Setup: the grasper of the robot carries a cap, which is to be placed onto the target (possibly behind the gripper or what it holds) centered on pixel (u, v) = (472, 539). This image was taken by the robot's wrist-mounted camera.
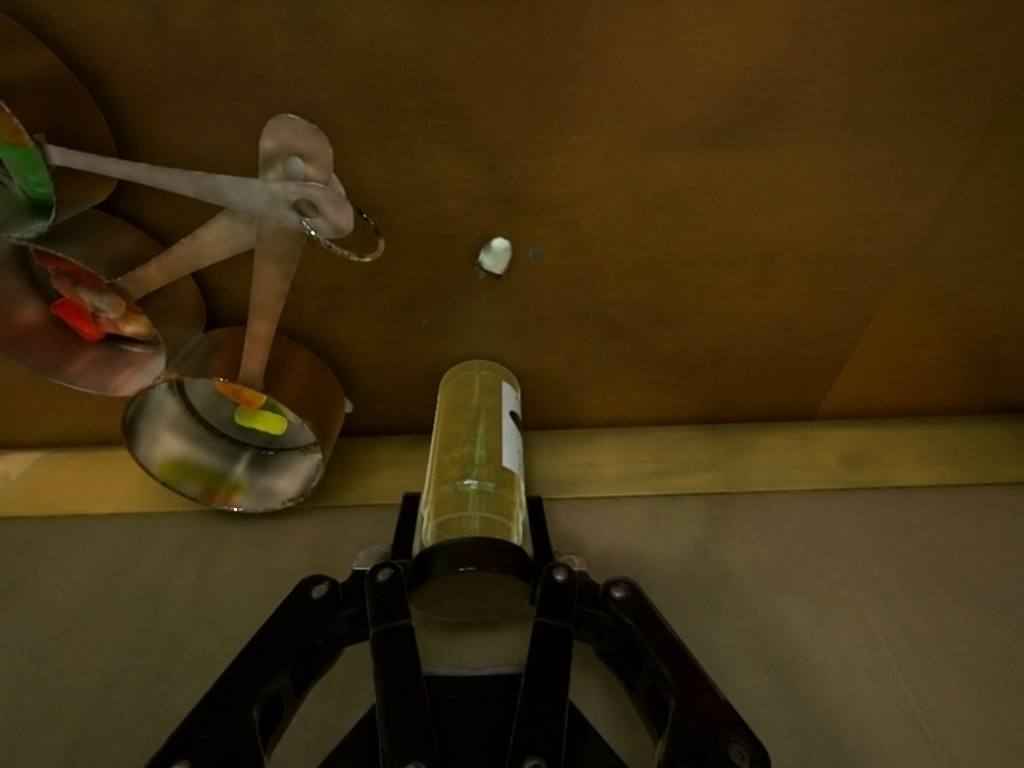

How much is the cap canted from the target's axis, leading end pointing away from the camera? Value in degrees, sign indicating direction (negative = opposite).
-1
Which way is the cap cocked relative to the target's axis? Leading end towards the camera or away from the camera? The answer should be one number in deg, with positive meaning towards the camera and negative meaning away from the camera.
1
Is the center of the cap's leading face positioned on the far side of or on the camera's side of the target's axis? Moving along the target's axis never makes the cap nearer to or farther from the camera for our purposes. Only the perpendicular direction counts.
Far side
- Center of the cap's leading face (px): [471, 565]
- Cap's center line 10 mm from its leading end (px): [471, 592]
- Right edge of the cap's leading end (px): [529, 563]
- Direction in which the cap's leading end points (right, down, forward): [-0.08, -0.68, 0.73]
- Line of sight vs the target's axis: 61°
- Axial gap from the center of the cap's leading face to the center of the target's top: 9.2 mm
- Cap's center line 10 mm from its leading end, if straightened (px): [469, 592]
